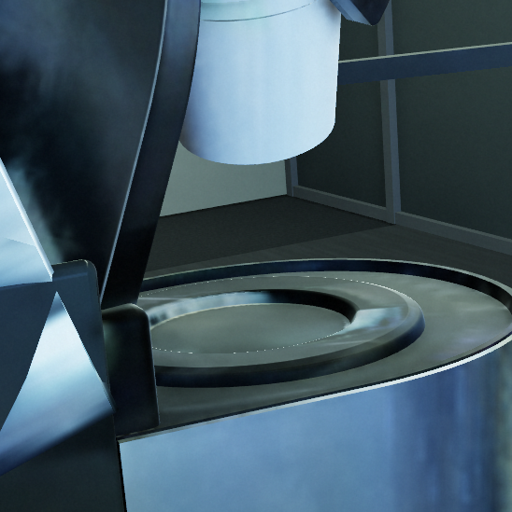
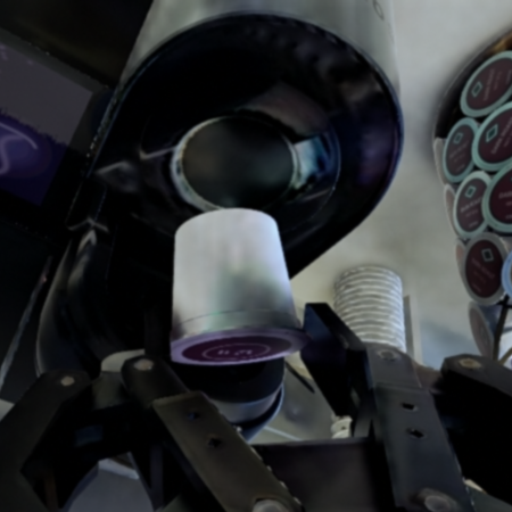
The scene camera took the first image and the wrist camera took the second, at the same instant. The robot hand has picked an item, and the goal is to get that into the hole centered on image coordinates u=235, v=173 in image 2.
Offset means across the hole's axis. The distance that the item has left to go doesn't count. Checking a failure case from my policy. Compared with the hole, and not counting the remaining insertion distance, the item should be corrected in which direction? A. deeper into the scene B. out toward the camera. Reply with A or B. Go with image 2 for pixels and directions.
A
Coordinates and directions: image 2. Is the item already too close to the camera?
Yes
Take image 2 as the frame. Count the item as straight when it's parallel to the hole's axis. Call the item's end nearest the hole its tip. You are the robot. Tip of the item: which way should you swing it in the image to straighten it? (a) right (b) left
a
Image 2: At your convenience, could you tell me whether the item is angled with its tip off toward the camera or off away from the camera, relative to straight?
Toward
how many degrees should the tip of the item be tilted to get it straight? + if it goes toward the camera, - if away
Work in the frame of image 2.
-16°
